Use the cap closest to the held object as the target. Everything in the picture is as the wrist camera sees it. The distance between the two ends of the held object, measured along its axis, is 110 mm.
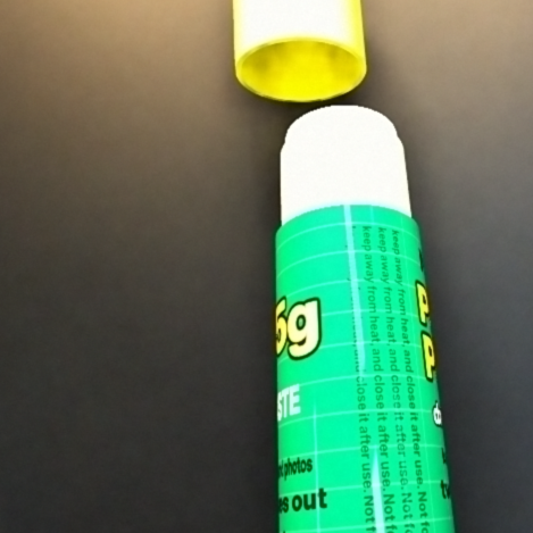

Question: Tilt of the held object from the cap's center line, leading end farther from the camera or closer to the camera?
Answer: farther

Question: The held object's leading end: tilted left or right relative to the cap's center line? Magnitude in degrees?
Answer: right, 1°

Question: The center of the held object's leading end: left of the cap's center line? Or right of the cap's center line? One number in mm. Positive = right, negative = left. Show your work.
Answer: Leading end at (341, 138), cap at (301, 73)
Gap along the axis ≈ 17.8 mm
Pushed straight in, it lands at (336, 65)
Its miss has a component of 34.8 px right
Scale that way ≈ 4.34 px/mm
Offset = 34.8 / 4.34 = 8.0 mm
Answer: 8.0

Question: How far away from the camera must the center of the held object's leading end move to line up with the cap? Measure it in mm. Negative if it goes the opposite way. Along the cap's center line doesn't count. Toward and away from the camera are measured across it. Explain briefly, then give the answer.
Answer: Leading end at (341, 138), cap at (301, 73)
Gap along the axis ≈ 17.8 mm
Pushed straight in, it lands at (336, 65)
Its miss has a component of 6.3 px closer to the camera
Scale that way ≈ 2.2 px/mm
Offset = 6.3 / 2.2 = 2.9 mm
Answer: 2.9

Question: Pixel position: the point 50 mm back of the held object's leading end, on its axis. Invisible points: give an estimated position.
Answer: (355, 358)

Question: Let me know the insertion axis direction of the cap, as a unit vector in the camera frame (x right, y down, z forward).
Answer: [-0.08, -0.98, 0.20]

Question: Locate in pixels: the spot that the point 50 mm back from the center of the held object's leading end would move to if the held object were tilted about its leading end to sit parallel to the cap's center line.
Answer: (357, 365)

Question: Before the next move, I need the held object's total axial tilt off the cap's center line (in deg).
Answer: 12°
